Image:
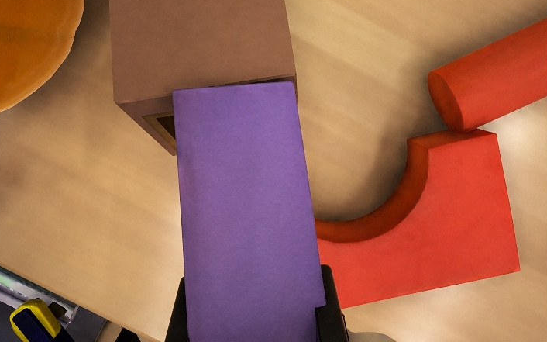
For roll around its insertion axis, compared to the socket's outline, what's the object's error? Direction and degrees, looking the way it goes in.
Clockwise 11.1°
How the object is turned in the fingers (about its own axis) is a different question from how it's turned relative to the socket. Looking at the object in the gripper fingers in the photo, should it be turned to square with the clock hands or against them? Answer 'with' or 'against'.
against
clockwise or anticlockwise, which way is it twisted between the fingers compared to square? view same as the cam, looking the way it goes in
clockwise
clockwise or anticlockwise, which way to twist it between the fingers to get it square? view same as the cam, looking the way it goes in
anticlockwise
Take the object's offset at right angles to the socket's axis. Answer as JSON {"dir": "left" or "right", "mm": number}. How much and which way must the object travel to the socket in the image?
{"dir": "left", "mm": 5.8}
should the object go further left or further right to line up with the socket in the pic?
further left
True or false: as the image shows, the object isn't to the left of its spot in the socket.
True
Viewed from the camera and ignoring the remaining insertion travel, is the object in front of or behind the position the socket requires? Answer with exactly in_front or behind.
in_front
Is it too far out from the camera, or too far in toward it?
Too far in toward the camera, 24.9 mm.
